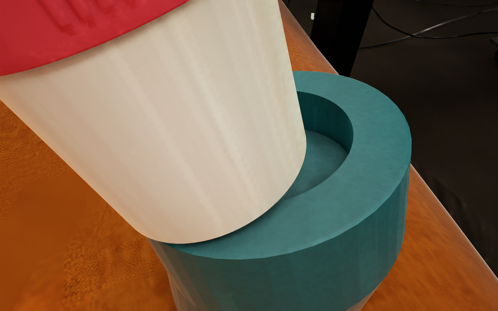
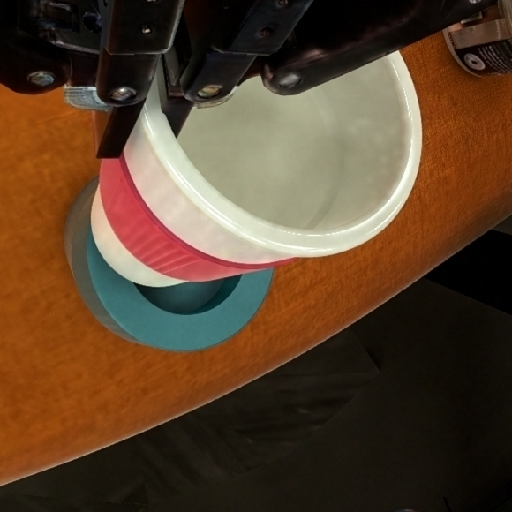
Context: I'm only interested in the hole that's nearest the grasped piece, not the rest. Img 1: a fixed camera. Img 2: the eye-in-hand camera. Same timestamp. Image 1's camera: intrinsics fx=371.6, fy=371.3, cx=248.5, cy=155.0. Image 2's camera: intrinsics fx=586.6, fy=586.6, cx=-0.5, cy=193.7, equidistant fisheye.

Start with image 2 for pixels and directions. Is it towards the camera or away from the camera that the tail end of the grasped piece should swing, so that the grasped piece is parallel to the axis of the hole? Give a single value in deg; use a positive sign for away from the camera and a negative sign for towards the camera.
3
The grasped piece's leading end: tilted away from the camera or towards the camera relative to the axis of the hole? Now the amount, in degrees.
3 deg away
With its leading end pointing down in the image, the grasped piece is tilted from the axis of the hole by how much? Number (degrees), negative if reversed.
6
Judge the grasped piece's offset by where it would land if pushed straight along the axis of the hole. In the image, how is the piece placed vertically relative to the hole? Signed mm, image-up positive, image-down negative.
+18.4 mm
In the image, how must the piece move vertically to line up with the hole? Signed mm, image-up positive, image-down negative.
-18.4 mm
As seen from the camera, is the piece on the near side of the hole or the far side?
near
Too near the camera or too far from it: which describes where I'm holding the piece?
Too near the camera.
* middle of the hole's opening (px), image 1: (259,138)
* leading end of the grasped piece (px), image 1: (211,160)
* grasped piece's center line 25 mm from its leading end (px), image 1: (180,105)
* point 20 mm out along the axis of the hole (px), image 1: (248,95)
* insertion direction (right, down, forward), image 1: [0.21, 0.76, 0.62]
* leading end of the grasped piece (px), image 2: (156,220)
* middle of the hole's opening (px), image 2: (187,247)
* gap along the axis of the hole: 6.6 mm
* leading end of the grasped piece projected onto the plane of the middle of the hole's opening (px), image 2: (151,222)
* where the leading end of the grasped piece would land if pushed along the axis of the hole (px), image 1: (216,174)
